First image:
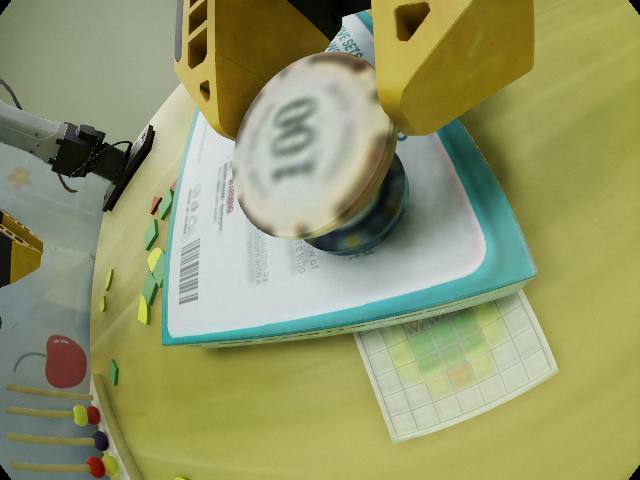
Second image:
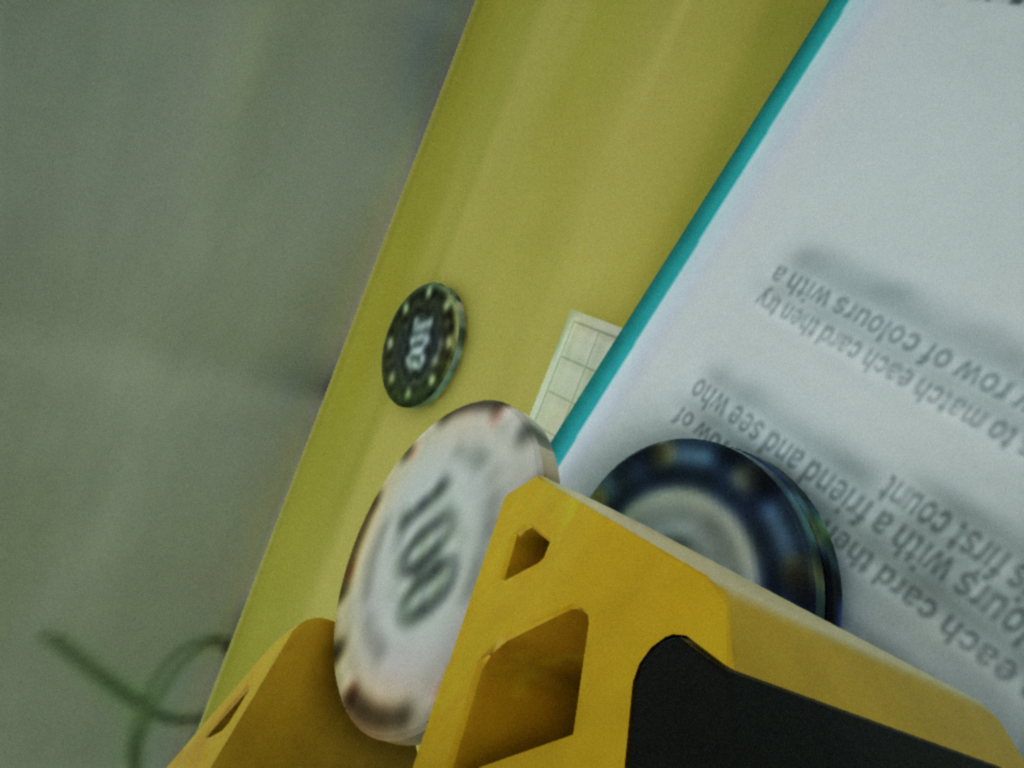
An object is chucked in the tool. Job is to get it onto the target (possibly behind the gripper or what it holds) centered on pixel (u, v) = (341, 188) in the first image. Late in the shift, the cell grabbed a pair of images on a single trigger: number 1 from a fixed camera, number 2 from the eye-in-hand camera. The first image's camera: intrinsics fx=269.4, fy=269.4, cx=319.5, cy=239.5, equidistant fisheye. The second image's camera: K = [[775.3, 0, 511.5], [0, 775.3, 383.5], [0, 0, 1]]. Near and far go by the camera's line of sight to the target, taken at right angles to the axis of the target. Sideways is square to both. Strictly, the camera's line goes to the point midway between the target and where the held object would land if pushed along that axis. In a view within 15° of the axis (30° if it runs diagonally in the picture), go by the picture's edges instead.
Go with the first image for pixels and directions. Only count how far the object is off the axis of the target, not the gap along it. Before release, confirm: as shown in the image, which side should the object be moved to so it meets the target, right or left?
Left
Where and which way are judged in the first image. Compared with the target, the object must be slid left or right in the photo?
Left
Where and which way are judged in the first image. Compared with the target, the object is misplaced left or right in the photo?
Right
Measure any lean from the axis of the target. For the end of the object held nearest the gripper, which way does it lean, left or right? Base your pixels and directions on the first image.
left
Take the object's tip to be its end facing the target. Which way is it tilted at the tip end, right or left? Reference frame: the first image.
right
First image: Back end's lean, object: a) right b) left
b
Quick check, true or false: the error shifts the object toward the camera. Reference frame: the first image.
True
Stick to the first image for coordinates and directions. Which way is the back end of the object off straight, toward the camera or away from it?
Toward the camera, by 8°.
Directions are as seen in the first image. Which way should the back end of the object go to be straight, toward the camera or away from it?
Away from the camera, by 8°.
